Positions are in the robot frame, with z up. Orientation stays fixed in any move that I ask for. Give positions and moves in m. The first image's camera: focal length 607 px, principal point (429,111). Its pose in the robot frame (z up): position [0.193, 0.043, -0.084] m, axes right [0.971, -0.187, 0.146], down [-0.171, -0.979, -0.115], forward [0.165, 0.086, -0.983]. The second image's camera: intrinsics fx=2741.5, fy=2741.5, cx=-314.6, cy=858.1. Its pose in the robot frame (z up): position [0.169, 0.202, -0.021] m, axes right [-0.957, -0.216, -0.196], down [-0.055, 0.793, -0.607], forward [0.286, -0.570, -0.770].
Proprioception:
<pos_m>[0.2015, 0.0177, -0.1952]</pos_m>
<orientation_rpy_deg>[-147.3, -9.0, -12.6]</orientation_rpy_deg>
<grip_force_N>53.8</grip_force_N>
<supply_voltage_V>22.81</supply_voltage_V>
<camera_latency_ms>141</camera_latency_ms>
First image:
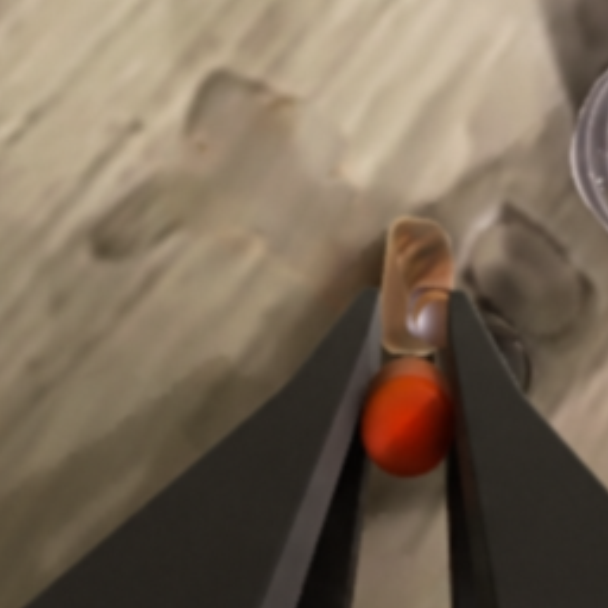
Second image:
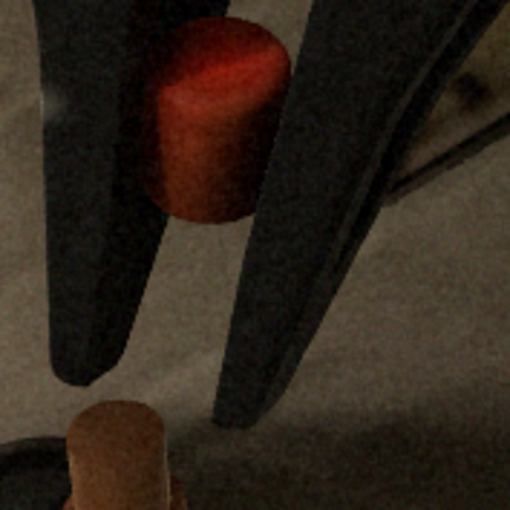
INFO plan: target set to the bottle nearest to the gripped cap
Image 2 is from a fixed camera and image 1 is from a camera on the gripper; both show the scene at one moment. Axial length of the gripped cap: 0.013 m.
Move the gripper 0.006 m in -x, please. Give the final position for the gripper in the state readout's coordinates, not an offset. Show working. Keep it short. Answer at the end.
Now at [0.2015, 0.0177, -0.1952]
Move by [-0.0060, 0.0000, 0.0000]
x: 0.2015 - 0.0060 = 0.1955
y: 0.0177 + 0.0000 = 0.0177
z: -0.1952 + 0.0000 = -0.1952
Answer: [0.1955, 0.0177, -0.1952]
